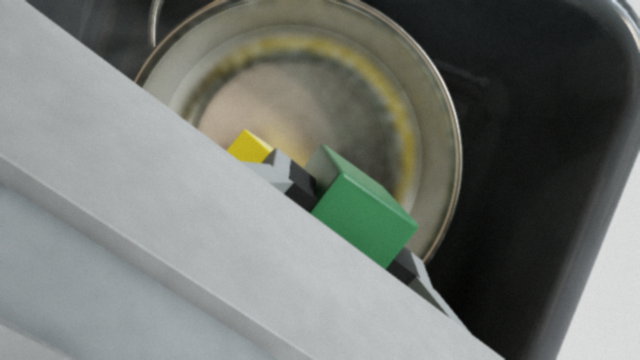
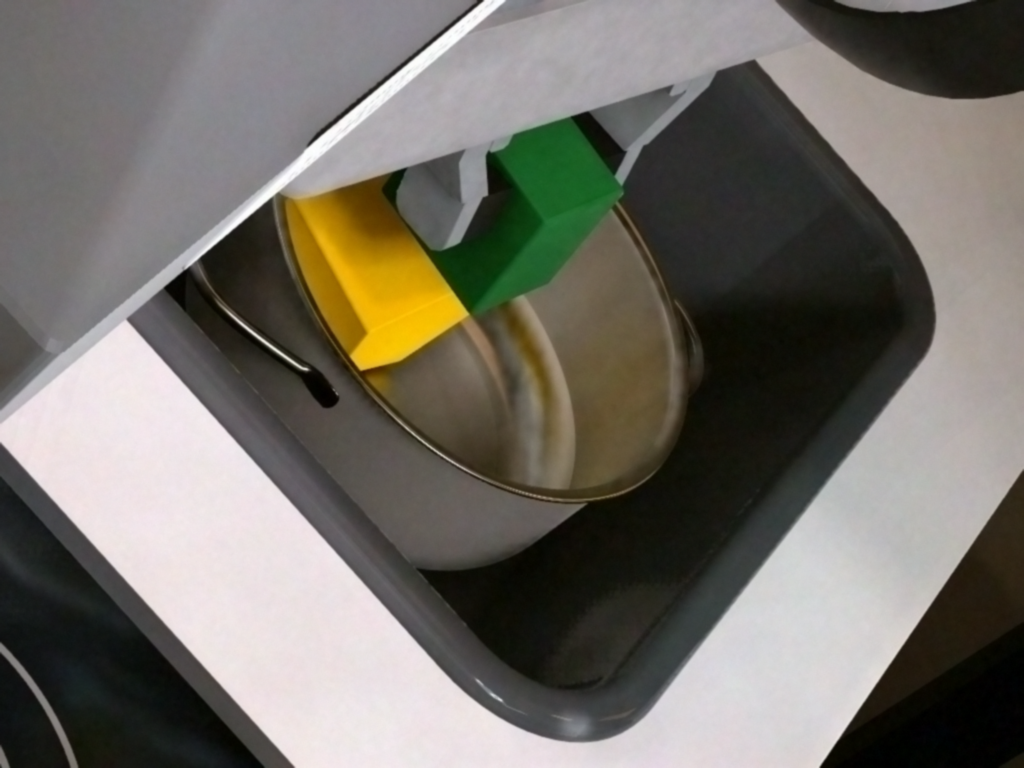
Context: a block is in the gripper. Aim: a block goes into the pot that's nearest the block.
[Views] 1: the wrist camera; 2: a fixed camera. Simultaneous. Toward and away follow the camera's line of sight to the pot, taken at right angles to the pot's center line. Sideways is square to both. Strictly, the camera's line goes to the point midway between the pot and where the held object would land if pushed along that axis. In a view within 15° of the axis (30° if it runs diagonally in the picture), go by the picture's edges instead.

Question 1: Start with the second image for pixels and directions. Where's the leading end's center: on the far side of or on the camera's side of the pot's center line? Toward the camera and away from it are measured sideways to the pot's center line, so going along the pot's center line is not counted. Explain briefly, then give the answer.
Leading end at [464, 237], pot at [488, 272]
Gap along the axis ≈ 12.0 mm
Pushed straight in, it lands at [433, 264]
Its miss has a component of 36.8 px towards the camera
Scale that way ≈ 2.65 px/mm
Offset = 36.8 / 2.65 = 13.9 mm
Answer: Camera's side
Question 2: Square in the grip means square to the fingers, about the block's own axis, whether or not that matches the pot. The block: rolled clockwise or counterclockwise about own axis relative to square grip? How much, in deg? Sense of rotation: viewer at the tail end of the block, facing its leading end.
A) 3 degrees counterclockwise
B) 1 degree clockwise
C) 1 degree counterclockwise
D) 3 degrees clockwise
A
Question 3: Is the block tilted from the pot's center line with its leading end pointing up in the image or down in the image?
Down
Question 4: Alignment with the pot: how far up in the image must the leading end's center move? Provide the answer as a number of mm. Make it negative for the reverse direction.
-9.8
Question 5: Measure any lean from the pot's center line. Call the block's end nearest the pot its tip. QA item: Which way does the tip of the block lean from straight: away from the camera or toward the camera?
The tip leans 8° away from the camera.
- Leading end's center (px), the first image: [319, 210]
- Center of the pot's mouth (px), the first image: [290, 164]
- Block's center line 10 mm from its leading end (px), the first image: [323, 220]
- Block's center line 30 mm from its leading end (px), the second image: [523, 162]
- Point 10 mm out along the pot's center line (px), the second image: [514, 250]
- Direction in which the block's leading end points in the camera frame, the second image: [-0.45, 0.52, 0.73]
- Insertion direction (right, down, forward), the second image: [-0.61, 0.49, 0.62]
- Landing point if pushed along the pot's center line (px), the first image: [317, 205]
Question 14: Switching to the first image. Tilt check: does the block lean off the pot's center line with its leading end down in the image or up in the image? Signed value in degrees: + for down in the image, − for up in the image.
-10
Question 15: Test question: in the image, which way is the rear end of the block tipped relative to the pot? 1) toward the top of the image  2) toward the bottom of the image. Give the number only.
2
